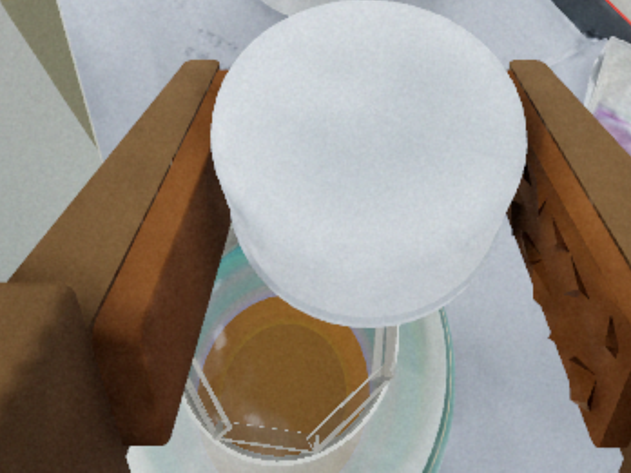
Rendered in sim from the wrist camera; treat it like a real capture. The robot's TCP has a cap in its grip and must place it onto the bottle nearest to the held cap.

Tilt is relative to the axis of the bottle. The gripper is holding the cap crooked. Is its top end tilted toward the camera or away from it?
away

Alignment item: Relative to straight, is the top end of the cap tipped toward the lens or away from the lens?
The top end is tipped 3° away from the lens.

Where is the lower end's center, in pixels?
[365, 181]

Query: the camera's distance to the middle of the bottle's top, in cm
6.2 cm

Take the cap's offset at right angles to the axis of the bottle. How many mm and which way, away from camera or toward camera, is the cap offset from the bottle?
14 mm away from the camera.

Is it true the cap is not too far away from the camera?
No

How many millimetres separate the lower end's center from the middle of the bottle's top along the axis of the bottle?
Can't tell exactly from nearly end-on: probably 0 to 7 mm. A look from the side would help.

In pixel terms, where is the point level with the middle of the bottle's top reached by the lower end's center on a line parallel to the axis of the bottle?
[360, 194]

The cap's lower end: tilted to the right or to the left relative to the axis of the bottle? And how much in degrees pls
right, 7°

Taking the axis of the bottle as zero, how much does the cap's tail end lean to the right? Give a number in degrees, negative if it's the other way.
-7

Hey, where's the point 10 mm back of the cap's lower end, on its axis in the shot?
[366, 137]

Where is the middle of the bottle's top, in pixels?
[287, 307]

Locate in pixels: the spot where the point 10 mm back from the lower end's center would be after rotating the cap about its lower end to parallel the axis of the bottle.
[378, 144]

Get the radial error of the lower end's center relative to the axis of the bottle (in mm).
15 mm
